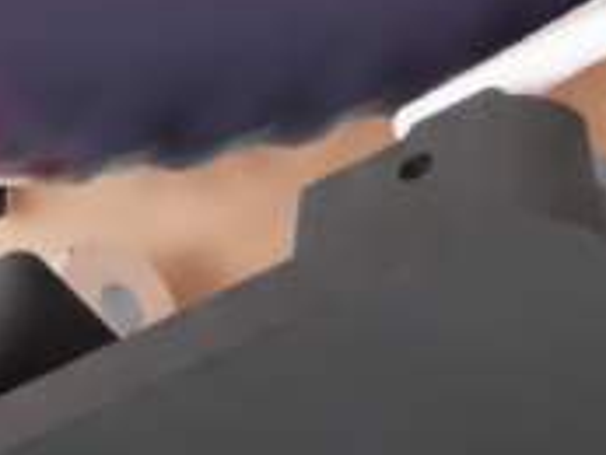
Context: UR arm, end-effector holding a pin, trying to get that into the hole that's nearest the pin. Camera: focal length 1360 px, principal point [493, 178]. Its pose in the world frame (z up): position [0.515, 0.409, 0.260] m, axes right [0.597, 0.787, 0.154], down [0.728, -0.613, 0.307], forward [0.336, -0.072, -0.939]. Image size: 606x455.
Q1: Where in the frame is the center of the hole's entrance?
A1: [121, 308]

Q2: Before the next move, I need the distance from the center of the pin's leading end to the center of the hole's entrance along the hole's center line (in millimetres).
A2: 65.7 mm

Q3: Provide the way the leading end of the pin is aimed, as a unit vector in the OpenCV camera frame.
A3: [-0.78, 0.40, 0.48]

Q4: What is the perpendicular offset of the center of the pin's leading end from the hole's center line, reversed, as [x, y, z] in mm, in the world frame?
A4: [1.0, 1.1, -2.6]

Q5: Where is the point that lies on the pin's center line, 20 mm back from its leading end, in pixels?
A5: [514, 75]

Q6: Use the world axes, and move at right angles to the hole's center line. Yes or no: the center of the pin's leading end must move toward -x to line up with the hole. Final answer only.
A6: No

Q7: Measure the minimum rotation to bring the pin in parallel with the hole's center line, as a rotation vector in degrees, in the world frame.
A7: [-3, 0, 1]

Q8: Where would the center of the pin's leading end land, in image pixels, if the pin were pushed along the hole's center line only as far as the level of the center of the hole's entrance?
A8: [110, 314]

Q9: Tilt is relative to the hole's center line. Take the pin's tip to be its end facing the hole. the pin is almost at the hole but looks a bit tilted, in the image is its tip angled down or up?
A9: its tip is angled up.

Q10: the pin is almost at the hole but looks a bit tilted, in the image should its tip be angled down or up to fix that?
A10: its tip should be angled down.

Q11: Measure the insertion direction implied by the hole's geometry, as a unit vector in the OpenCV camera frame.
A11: [-0.78, 0.44, 0.44]

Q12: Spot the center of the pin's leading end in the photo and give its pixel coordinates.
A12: [407, 135]
